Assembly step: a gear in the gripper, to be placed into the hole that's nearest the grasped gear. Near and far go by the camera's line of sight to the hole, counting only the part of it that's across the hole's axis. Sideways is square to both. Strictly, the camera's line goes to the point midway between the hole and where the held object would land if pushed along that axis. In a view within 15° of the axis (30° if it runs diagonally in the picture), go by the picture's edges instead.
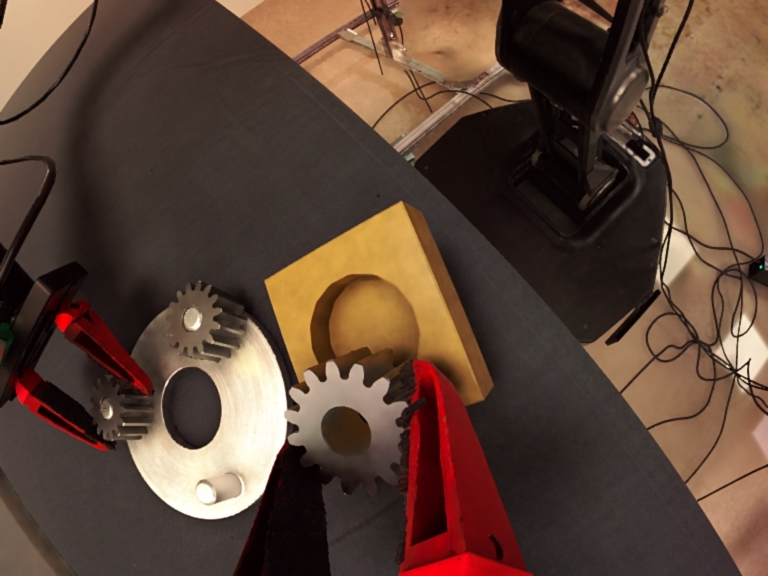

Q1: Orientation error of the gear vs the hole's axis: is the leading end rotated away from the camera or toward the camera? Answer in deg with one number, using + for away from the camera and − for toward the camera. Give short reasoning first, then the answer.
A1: If it were straight, the gear would be seen about 31° from end-on
It's seen about 28° from end-on
Its tail end leans 31 - 28 = 3° toward the camera, so its leading end points away from the camera
So: 3
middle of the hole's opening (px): [360, 335]
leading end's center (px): [377, 406]
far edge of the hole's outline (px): [314, 356]
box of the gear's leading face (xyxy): [322, 346, 437, 462]
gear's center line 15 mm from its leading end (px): [359, 420]
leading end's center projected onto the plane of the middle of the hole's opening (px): [383, 403]
